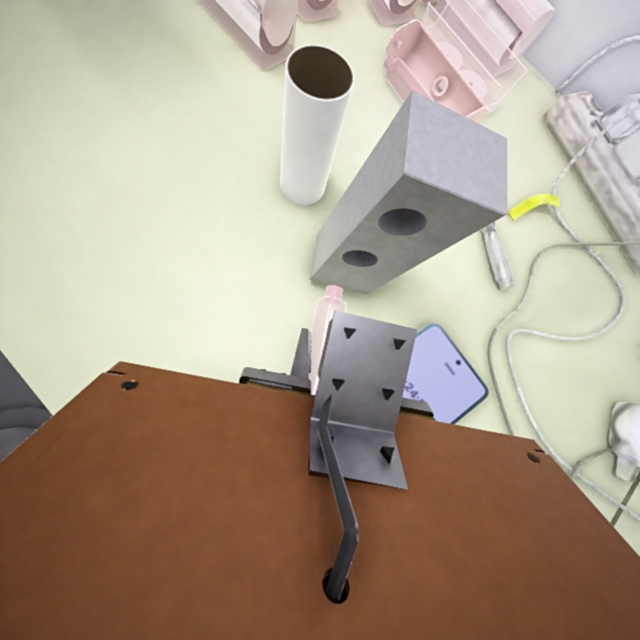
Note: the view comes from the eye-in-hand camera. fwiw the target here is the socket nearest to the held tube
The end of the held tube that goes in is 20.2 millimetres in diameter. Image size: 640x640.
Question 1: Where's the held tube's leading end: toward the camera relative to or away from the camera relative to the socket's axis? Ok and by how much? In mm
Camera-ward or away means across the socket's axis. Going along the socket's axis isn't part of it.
away, 4.4 mm

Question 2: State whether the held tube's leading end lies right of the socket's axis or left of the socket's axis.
left

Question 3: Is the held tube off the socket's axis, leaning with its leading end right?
yes
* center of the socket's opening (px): (359,259)
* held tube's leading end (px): (334,288)
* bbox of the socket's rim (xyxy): [341, 250, 378, 266]
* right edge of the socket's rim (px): (377,261)
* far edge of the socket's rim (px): (358,266)
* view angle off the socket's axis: 64 deg
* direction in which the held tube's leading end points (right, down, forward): [0.19, -0.96, 0.21]

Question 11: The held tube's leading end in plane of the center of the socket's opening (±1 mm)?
no
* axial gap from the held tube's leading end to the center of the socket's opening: 20.7 mm
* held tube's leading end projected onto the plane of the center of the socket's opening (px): (338,259)
